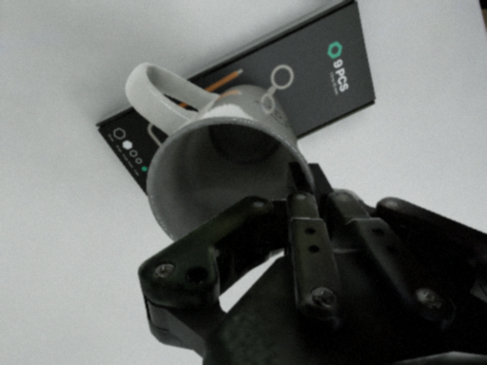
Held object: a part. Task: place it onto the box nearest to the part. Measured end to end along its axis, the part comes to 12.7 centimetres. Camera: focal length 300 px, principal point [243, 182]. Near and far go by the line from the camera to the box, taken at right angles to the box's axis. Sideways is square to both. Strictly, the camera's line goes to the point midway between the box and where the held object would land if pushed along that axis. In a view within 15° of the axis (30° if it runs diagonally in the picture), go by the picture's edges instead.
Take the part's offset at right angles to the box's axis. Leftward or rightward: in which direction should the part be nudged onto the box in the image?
Rightward
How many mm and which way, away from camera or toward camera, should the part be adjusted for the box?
4 mm toward the camera.
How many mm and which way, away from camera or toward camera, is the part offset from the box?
4 mm away from the camera.
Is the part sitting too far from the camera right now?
Yes
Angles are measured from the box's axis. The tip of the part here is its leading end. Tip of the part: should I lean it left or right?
Left.
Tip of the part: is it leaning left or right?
Right.
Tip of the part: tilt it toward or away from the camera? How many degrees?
Toward, 9°
